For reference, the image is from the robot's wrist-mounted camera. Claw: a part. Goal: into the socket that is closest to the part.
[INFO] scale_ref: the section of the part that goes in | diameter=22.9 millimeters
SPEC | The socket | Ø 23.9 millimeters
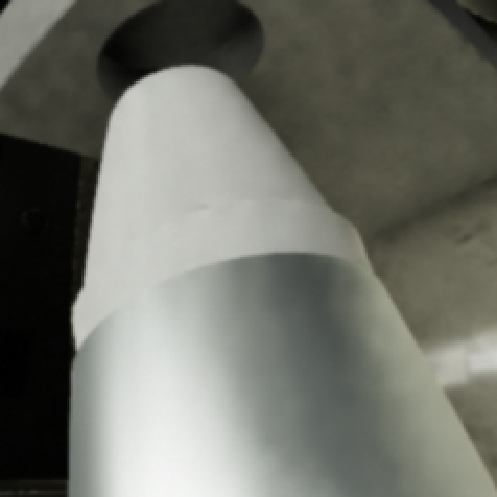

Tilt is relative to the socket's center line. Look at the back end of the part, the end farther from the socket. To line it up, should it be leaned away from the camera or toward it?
Toward it
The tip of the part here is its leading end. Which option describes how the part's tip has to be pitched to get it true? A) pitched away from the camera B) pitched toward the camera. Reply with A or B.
A
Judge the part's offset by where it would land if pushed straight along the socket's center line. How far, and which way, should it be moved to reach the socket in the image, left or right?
2.4 mm right
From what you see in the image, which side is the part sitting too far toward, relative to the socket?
The left
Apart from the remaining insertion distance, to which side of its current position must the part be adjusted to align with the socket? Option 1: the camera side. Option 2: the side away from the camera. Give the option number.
1
